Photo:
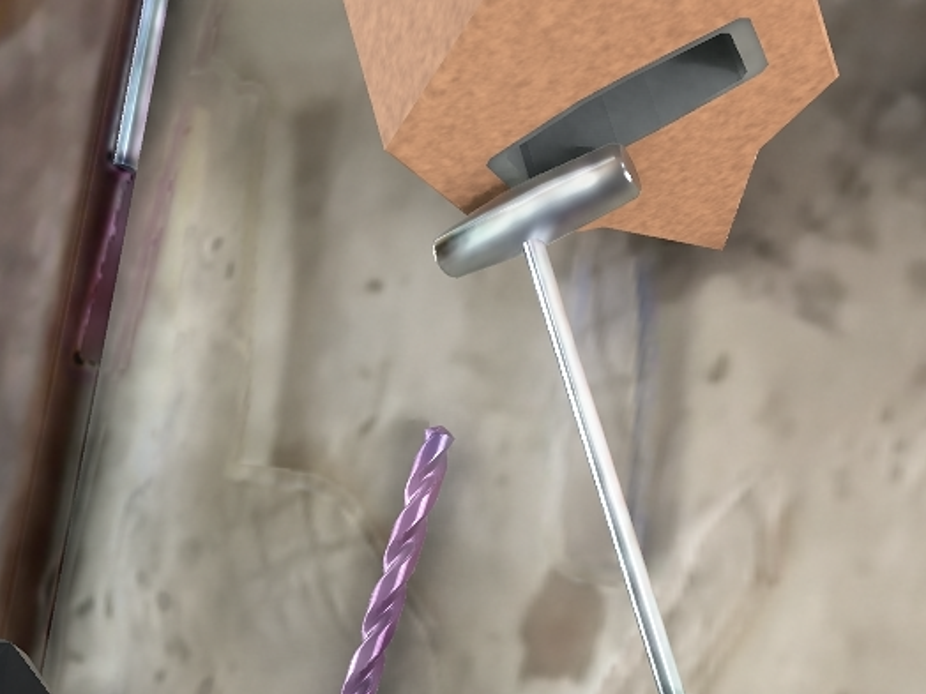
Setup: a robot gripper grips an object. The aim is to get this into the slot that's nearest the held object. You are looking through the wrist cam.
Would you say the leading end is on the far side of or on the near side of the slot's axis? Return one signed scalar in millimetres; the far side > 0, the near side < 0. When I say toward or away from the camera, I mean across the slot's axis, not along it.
7.8
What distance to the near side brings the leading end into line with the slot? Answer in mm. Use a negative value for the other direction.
7.8
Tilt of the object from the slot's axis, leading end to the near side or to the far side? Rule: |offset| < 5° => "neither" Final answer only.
neither
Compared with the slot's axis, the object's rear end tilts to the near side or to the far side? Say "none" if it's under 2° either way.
none
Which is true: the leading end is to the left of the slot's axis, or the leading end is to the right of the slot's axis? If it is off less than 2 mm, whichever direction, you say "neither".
left
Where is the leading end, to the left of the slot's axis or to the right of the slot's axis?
left
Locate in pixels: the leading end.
(525, 187)
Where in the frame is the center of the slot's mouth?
(624, 113)
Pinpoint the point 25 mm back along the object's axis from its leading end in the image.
(565, 311)
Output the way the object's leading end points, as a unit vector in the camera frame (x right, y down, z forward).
[-0.30, -0.93, 0.22]
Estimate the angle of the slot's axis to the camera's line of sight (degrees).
55.3
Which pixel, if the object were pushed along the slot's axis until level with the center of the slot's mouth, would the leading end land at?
(522, 178)
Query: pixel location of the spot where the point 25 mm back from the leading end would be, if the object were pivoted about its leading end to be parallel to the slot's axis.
(564, 311)
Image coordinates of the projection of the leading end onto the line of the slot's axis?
(627, 122)
